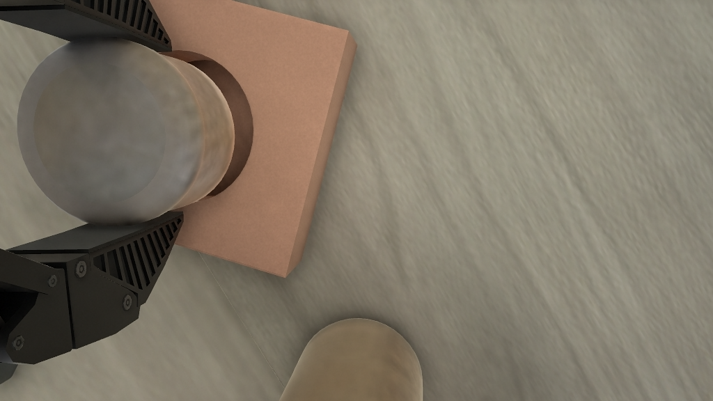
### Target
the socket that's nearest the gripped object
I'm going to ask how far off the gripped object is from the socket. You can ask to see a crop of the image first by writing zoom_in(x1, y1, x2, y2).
zoom_in(20, 0, 290, 270)
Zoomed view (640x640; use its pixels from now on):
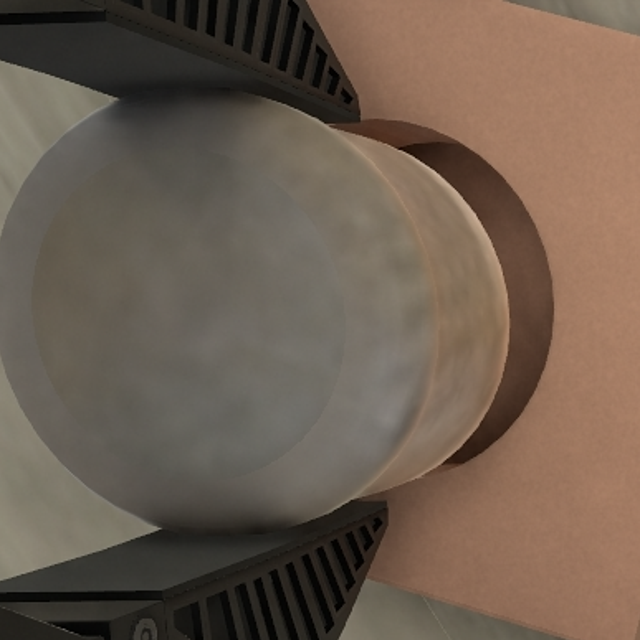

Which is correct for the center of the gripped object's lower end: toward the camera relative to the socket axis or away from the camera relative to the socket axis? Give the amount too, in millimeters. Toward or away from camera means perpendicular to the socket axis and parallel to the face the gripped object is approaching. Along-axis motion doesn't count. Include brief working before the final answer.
Leading end at [339, 317], socket at [380, 303]
Gap along the axis ≈ 7.6 mm
Pushed straight in, it lands at [360, 317]
Its miss has a component of 20.2 px away from the camera
Scale that way ≈ 5.07 px/mm
Offset = 20.2 / 5.07 = 4.0 mm
Answer: away, 4.0 mm

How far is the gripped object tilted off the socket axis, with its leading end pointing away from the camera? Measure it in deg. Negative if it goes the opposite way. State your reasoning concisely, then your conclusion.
Leading end at [339, 317]
30 mm back along its center line: [243, 317]
If it were straight, that would be at [239, 316]
The difference has a component of 3.7 px toward the camera
At about 6.05 px/mm, that's 3.7 / 6.05 = 0.6 mm
Its back end leans asin(0.6 / 30) = 1° that way, so its leading end points away from the camera
Answer: 1

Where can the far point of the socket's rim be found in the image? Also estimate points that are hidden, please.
[212, 299]

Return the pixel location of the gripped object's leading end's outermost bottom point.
[344, 492]

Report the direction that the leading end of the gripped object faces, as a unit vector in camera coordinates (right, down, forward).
[0.10, -0.14, 0.99]
